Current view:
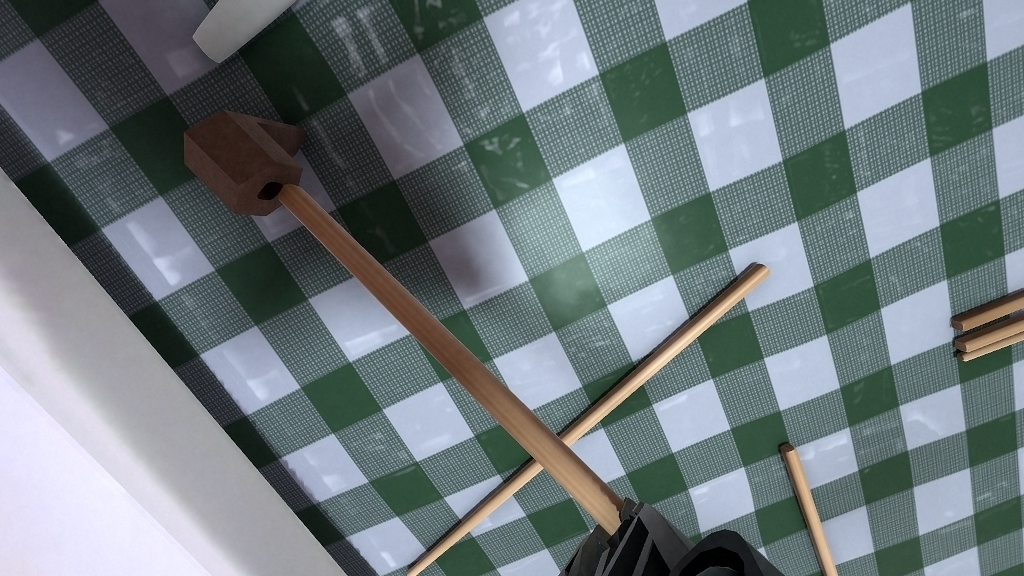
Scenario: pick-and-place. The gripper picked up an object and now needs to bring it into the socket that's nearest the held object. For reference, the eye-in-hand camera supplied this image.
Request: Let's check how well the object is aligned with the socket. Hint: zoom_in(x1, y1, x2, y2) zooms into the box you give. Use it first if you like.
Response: zoom_in(210, 130, 350, 270)
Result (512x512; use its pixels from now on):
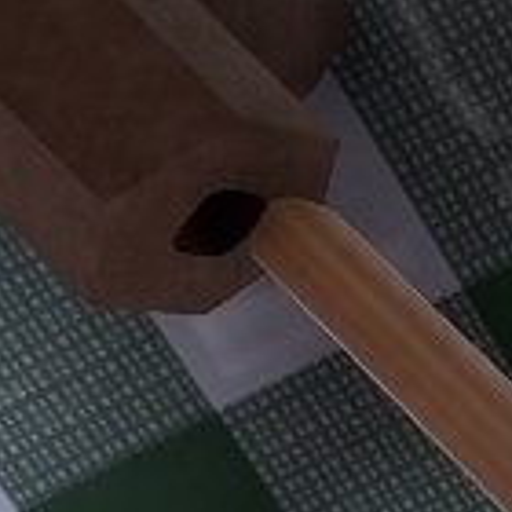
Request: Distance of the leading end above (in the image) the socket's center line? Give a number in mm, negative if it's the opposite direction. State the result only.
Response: +3
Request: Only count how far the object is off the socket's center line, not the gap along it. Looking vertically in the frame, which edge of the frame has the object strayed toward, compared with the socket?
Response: The top edge
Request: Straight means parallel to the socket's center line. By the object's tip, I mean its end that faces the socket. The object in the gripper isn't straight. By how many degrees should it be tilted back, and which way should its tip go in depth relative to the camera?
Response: 16.2°, tip toward the camera
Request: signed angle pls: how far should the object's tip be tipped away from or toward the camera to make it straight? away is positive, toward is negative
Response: -16.2°
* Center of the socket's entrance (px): [221, 223]
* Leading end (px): [287, 227]
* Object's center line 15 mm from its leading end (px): [398, 337]
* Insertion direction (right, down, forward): [-0.71, -0.71, 0.00]
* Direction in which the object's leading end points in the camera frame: [-0.73, -0.63, 0.28]
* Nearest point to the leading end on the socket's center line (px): [253, 256]
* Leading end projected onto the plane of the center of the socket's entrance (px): [254, 194]
